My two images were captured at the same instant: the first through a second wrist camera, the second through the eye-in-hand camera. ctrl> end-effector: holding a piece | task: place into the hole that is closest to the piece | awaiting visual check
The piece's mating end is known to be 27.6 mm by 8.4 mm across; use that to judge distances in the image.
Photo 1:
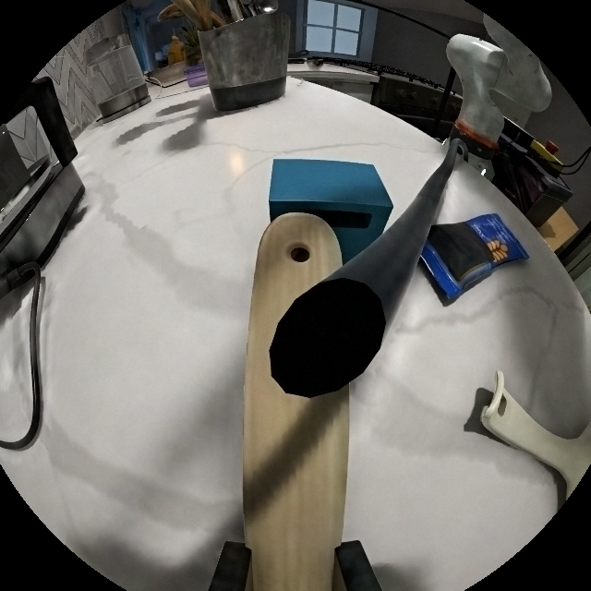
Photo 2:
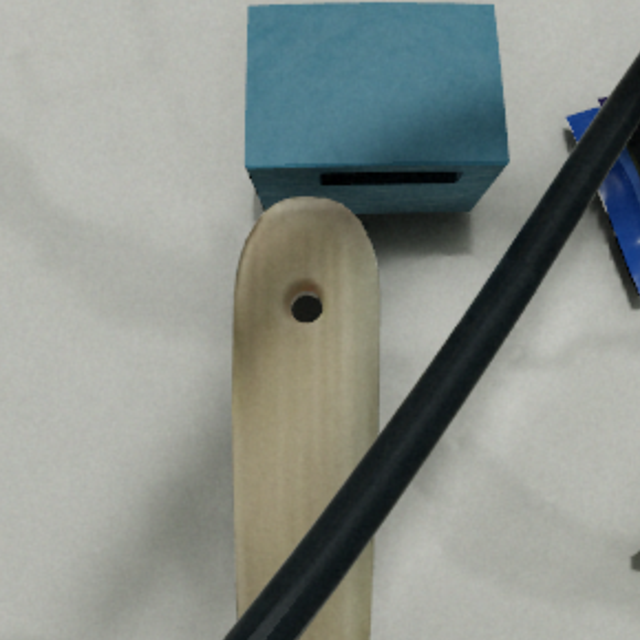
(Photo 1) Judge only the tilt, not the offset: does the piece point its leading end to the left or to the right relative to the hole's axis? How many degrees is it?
right, 3 deg
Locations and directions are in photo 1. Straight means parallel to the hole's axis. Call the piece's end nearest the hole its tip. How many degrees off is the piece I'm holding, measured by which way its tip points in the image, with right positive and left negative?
3°
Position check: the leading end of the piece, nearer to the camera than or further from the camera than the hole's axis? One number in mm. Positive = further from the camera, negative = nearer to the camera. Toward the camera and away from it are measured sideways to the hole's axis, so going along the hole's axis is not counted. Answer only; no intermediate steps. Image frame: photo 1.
-7
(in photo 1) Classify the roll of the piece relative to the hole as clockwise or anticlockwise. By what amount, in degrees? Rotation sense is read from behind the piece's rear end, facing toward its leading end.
clockwise, 2 deg
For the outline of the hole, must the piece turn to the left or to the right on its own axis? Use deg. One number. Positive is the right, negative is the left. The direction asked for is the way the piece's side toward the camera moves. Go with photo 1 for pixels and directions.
-2
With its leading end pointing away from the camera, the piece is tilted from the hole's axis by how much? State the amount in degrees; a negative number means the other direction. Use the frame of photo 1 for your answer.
0
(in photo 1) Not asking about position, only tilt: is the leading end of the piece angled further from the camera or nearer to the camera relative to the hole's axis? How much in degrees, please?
0 deg
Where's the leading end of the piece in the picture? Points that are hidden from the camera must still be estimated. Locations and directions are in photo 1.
(300, 218)
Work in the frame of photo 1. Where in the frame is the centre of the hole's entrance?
(338, 219)
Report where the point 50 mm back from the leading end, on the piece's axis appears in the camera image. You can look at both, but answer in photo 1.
(295, 349)
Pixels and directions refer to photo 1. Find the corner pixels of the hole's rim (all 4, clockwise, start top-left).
(304, 209), (373, 213), (367, 228), (303, 226)
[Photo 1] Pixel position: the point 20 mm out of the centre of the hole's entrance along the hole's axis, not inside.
(345, 256)
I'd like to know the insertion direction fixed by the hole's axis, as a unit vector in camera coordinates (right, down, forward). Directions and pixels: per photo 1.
[-0.02, -0.87, 0.49]
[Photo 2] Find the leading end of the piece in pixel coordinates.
(310, 199)
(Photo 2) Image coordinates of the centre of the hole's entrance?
(390, 178)
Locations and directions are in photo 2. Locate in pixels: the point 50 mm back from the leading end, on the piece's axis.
(301, 460)
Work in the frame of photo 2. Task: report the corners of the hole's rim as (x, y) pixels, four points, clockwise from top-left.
(318, 173), (464, 171), (456, 183), (319, 185)
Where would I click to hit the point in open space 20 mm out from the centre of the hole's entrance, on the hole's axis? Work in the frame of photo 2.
(393, 276)
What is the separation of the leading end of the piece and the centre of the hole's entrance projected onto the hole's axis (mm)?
5 mm
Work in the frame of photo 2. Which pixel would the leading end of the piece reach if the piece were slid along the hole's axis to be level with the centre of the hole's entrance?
(310, 173)
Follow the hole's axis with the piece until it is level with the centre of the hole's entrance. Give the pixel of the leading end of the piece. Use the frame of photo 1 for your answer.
(300, 210)
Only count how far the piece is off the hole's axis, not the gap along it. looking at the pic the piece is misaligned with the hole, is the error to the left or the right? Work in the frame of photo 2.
to the left
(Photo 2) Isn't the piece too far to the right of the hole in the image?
No
